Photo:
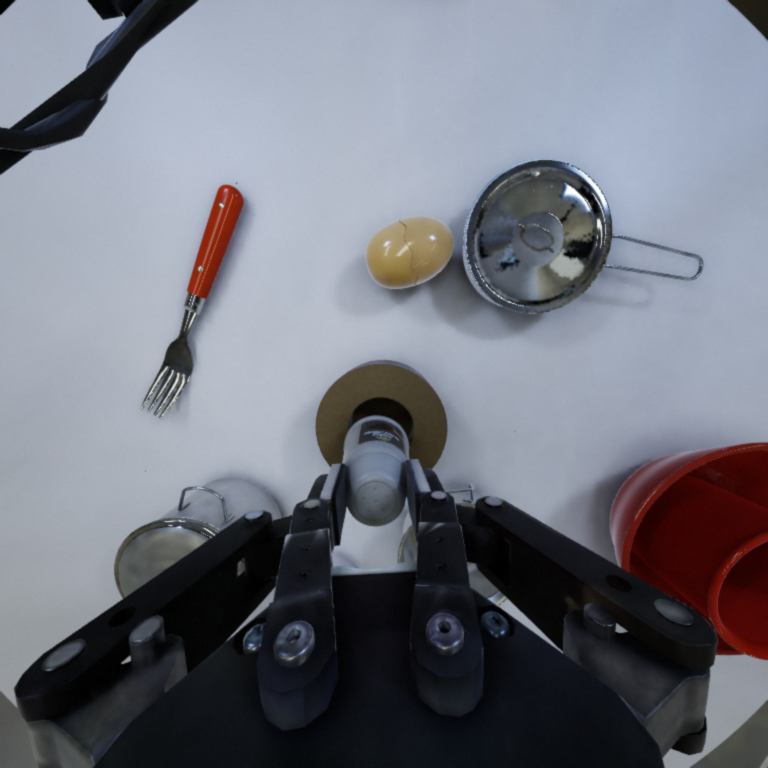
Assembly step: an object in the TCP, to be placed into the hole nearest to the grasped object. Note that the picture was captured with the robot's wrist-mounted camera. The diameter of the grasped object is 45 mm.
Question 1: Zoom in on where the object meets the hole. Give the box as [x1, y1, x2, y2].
[280, 360, 470, 550]
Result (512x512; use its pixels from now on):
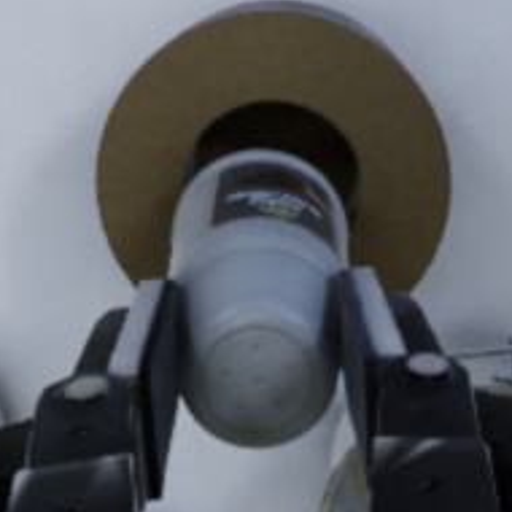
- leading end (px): (259, 231)
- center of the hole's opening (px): (271, 188)
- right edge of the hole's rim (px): (360, 203)
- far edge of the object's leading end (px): (247, 312)
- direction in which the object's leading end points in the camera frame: [-0.02, -0.14, 0.99]
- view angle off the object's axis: 20°
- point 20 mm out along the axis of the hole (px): (268, 214)
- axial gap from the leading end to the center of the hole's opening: 0.95 cm
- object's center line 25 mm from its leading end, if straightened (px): (253, 272)
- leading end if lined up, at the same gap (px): (270, 200)
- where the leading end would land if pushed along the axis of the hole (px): (262, 219)
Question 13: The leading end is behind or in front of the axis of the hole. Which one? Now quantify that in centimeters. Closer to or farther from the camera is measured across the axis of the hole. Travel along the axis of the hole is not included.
0.89 cm behind
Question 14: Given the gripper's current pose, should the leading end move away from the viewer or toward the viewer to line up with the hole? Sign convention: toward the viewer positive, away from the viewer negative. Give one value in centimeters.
+0.89
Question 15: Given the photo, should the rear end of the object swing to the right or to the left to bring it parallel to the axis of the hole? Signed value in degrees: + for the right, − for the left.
-3
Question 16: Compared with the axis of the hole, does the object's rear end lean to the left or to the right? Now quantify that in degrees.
3° right
